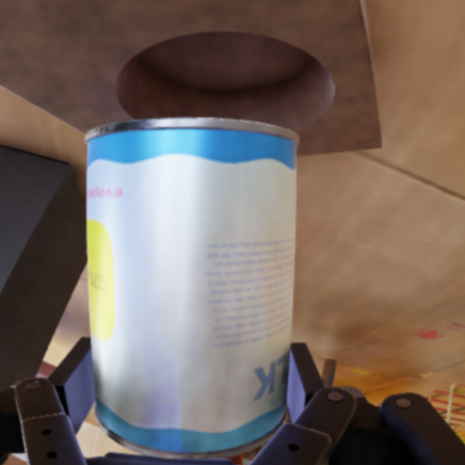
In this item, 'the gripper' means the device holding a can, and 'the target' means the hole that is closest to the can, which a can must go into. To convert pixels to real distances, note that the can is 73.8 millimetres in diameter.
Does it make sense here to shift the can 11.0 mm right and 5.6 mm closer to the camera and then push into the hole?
No. Tilt the can's rear end 16 deg closer to the camera, pivoting on its leading end. Then make that move, and guide it straight in.
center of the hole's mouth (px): (224, 99)
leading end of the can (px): (192, 137)
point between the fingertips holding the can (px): (193, 355)
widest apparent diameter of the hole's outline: 219 px
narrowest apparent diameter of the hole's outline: 111 px
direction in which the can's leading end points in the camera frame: [0.01, -1.00, -0.07]
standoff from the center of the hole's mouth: 12.4 mm
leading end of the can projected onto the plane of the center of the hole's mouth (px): (193, 106)
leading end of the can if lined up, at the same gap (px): (224, 131)
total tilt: 16 deg
